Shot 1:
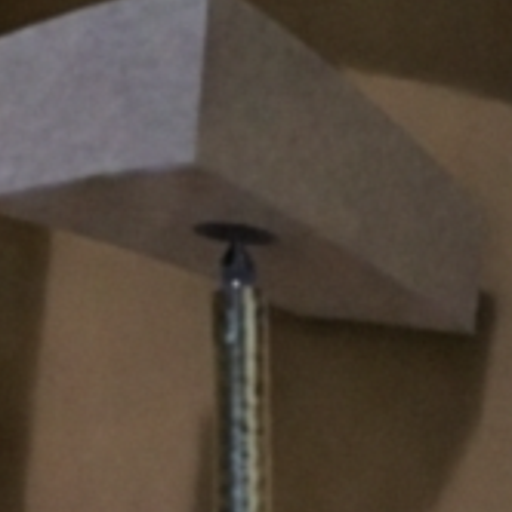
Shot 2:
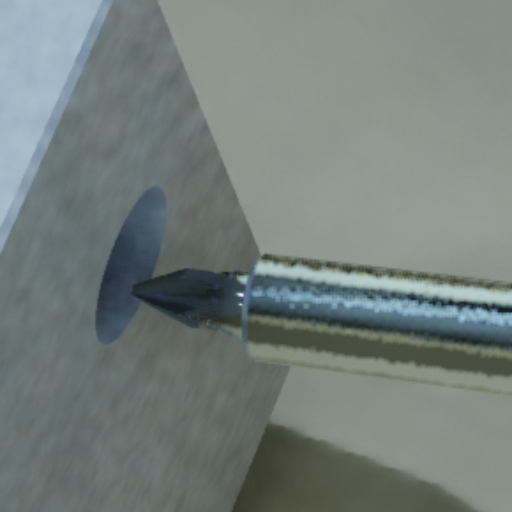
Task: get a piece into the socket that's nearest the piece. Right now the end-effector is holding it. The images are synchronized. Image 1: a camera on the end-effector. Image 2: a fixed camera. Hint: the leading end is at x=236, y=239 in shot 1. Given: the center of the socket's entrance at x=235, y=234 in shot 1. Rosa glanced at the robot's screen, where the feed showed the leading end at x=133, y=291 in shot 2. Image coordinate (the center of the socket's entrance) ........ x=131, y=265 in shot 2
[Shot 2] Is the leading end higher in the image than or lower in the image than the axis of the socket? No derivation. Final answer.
lower

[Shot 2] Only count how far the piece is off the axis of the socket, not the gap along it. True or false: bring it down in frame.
False

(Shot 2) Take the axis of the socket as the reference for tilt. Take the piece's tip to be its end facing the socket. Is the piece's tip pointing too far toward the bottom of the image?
Yes

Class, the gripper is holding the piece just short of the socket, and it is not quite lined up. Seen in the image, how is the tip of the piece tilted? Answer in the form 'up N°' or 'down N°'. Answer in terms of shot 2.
down 12°
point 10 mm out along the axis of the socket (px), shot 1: x=230, y=285
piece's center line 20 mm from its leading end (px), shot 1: x=240, y=339
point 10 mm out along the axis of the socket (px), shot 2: x=237, y=303
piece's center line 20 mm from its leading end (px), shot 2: x=358, y=319
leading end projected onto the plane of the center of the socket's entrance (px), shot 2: x=130, y=289
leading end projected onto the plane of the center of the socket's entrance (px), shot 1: x=236, y=238
